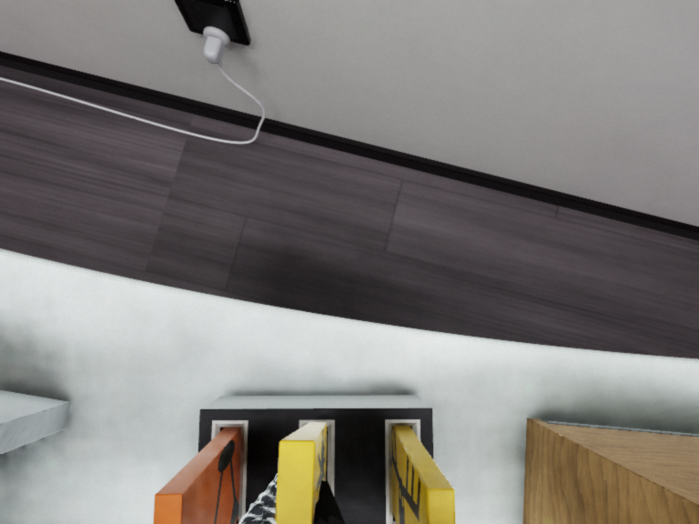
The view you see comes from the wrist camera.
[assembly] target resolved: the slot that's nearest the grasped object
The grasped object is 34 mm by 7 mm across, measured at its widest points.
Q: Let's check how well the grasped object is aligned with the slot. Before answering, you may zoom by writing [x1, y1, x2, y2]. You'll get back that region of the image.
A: [200, 314, 410, 524]
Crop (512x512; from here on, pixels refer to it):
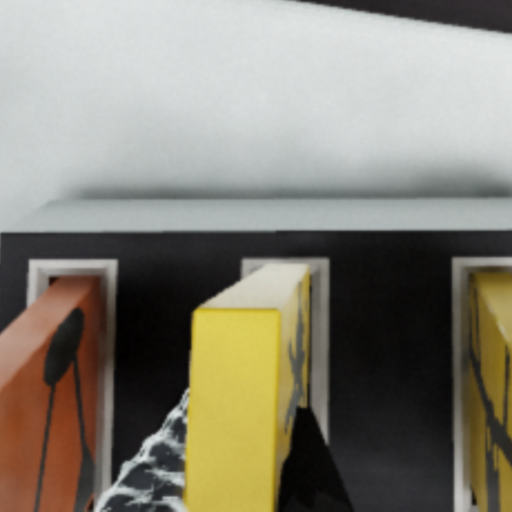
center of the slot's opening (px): (284, 393)
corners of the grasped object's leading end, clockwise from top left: (266, 263), (310, 264), (304, 503), (257, 503)
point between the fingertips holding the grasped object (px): (248, 462)
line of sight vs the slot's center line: 18 degrees
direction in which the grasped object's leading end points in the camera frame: [-0.02, 0.30, 0.95]
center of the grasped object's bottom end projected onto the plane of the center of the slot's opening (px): (286, 368)
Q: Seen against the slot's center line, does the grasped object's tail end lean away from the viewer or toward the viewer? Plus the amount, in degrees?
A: 10 degrees toward
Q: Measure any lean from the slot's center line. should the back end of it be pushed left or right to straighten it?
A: right
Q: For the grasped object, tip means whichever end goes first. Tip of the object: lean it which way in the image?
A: Left
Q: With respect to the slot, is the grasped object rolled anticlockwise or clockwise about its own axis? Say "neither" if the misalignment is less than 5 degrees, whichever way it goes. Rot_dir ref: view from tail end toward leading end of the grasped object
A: neither
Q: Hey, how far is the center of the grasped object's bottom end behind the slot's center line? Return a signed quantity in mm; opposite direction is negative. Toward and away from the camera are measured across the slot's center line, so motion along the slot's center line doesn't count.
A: -3.8
